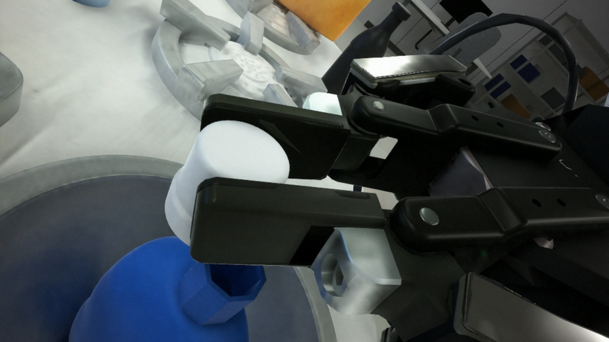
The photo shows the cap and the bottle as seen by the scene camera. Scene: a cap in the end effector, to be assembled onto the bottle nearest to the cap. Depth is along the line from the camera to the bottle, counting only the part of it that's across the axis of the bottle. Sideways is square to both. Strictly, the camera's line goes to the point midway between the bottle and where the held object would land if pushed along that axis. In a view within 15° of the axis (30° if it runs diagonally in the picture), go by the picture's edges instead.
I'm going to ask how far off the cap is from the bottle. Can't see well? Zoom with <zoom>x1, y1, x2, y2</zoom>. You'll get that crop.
<zoom>90, 72, 360, 342</zoom>
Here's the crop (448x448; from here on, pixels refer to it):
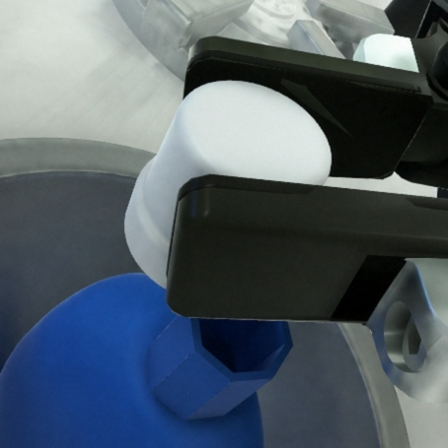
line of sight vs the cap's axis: 39.8°
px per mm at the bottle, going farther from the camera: 4.9
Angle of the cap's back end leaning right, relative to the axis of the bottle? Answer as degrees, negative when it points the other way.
-8.9
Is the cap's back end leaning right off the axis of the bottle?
no
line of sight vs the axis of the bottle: 37.5°
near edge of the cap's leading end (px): (153, 282)
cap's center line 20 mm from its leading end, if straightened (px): (275, 157)
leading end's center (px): (209, 233)
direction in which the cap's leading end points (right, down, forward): [-0.45, 0.66, 0.60]
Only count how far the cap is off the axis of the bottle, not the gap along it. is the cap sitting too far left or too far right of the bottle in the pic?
too far left
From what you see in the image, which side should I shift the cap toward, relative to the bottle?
The right
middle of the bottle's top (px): (243, 325)
